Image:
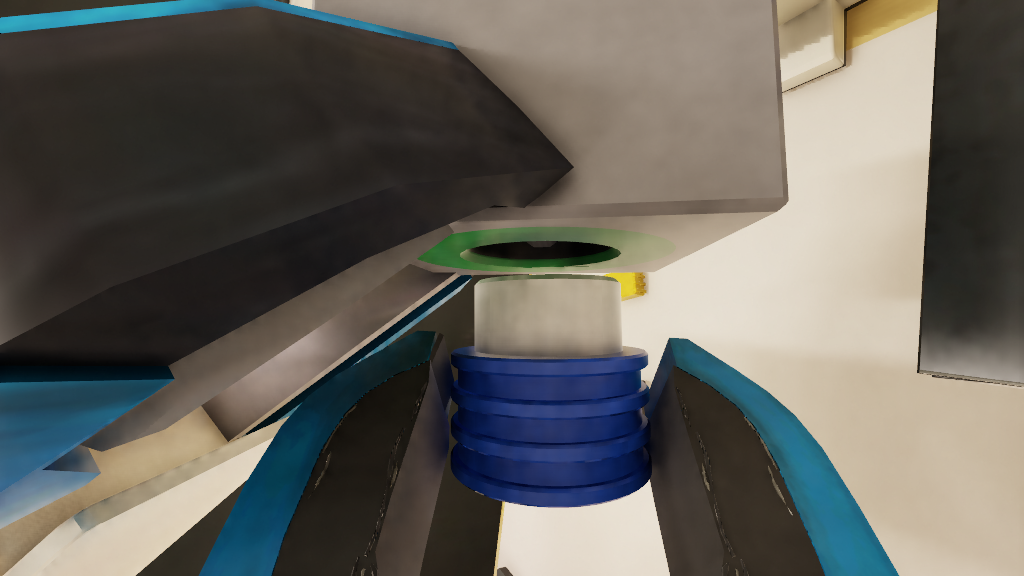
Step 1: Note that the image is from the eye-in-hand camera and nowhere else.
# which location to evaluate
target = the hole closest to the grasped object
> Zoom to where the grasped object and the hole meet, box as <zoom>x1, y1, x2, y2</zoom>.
<zoom>350, 150, 730, 530</zoom>
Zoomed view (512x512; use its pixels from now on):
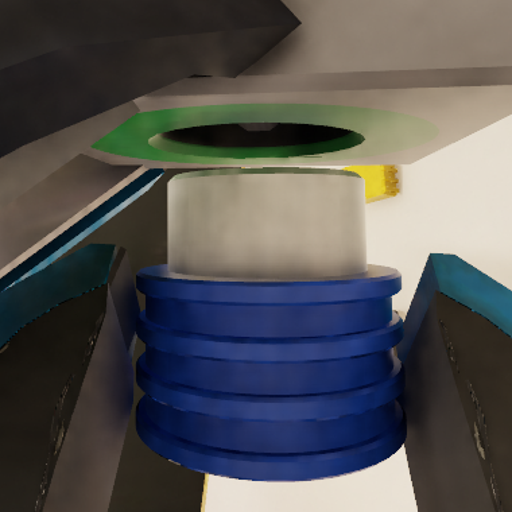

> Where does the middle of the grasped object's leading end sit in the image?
[264, 177]

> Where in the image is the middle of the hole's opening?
[253, 142]

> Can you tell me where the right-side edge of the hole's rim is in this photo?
[357, 140]

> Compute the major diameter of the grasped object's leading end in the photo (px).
196 px

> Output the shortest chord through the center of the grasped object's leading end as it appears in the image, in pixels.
18 px

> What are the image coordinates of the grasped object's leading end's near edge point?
[265, 166]

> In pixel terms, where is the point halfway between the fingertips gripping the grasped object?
[270, 306]

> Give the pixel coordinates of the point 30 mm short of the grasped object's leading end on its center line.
[267, 361]

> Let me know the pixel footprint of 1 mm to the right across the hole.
5.9

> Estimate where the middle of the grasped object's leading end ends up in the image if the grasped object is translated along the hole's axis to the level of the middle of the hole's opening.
[263, 140]

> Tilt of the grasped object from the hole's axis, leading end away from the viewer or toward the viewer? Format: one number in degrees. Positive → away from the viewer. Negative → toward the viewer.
0

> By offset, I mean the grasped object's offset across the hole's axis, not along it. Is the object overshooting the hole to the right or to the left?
right

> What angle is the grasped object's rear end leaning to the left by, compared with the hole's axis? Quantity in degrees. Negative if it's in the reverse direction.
0

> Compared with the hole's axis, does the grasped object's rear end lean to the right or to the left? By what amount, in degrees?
0°
